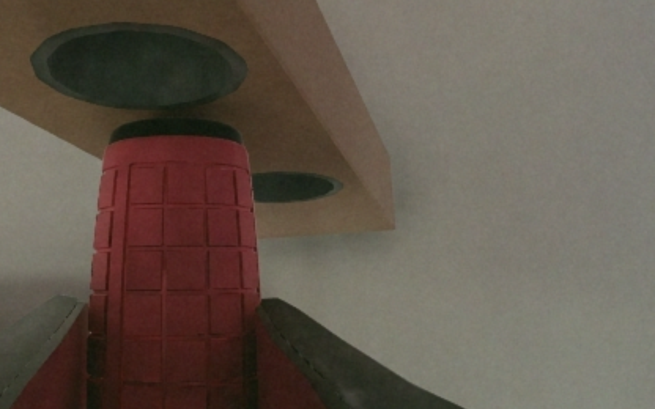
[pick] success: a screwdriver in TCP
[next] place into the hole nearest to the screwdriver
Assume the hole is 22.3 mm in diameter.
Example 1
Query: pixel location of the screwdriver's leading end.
(176, 123)
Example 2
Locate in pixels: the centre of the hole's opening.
(140, 72)
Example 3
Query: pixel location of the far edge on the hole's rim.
(142, 105)
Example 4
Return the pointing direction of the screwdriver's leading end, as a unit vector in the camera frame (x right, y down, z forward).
[-0.01, -0.98, 0.20]
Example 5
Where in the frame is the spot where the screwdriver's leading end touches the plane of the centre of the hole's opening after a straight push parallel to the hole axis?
(176, 103)
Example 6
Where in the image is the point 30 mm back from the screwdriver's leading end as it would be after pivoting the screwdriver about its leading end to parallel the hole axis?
(171, 356)
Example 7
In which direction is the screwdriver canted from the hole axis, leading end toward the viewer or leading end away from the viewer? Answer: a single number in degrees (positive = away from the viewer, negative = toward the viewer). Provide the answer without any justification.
-7
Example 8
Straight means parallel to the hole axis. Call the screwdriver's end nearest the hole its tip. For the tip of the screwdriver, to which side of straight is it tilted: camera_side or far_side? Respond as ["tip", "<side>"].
["tip", "camera_side"]
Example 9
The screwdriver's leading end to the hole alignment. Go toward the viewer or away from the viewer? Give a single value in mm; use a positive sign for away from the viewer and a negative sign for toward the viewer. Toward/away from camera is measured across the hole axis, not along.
-10.1
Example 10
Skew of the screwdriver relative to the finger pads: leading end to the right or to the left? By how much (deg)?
0°
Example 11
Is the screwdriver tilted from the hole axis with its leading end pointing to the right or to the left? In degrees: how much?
left, 1°
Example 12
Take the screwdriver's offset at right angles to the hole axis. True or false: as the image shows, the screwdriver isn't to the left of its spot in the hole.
True
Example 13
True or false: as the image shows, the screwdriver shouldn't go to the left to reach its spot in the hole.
False
